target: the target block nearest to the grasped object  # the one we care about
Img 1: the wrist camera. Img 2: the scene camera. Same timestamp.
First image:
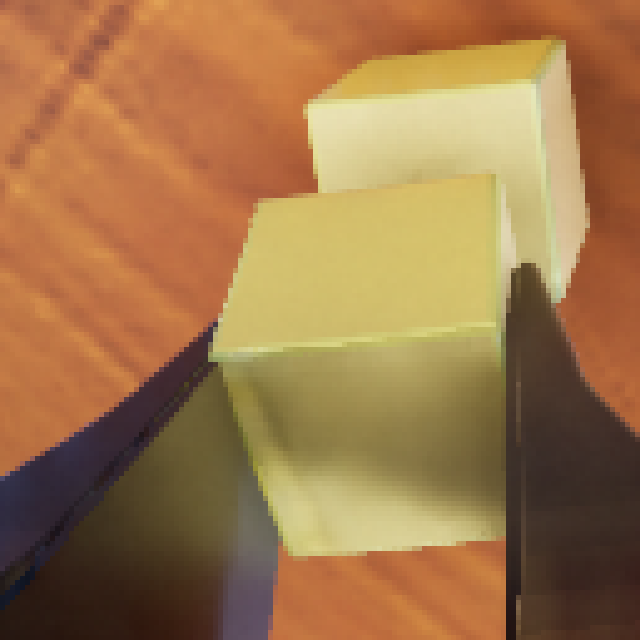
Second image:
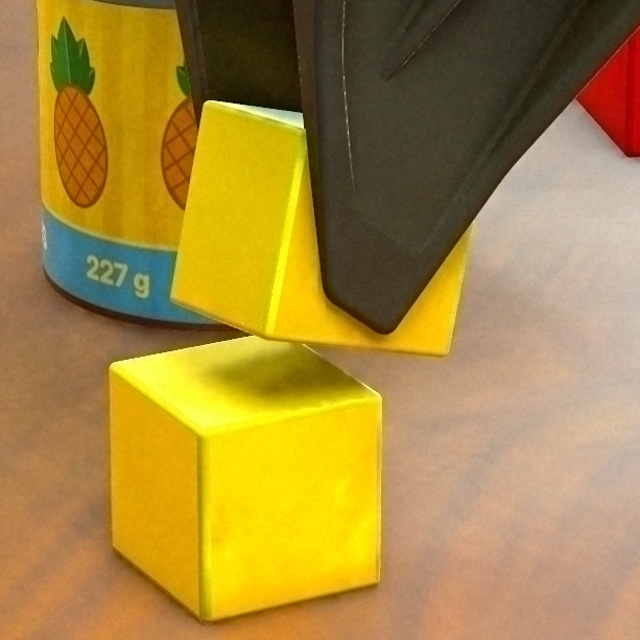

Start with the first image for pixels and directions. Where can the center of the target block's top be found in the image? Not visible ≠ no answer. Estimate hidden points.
(432, 205)
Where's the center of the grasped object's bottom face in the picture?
(402, 288)
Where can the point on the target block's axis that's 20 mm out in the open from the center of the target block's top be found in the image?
(393, 261)
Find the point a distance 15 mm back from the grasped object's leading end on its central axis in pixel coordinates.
(393, 367)
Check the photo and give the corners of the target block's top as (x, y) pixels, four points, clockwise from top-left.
(300, 103), (535, 78), (566, 304), (337, 318)
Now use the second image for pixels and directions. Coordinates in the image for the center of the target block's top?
(243, 377)
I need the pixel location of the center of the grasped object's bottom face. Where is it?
(307, 330)
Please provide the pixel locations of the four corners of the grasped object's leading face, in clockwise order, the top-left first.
(163, 301), (347, 321), (453, 360), (264, 341)
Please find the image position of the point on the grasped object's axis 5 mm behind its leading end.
(313, 295)
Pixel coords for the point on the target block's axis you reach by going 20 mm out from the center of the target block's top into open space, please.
(243, 244)
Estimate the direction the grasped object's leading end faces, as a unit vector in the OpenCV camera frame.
[-0.17, 0.98, 0.11]
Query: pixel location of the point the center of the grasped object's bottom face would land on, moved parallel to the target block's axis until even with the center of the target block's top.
(307, 375)
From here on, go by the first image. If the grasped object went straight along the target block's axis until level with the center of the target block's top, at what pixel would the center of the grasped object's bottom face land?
(415, 268)
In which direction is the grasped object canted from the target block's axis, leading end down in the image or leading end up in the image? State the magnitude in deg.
14 degrees up
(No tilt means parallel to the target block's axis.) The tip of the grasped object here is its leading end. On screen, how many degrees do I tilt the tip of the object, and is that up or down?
14°, down
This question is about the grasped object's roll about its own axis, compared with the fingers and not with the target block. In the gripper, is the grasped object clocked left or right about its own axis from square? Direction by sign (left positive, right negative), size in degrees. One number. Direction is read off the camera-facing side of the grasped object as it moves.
2
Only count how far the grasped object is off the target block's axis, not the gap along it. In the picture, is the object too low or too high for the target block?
It's too low in the picture.
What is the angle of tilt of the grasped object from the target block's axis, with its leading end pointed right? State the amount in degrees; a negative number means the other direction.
-10
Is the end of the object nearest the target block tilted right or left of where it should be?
left
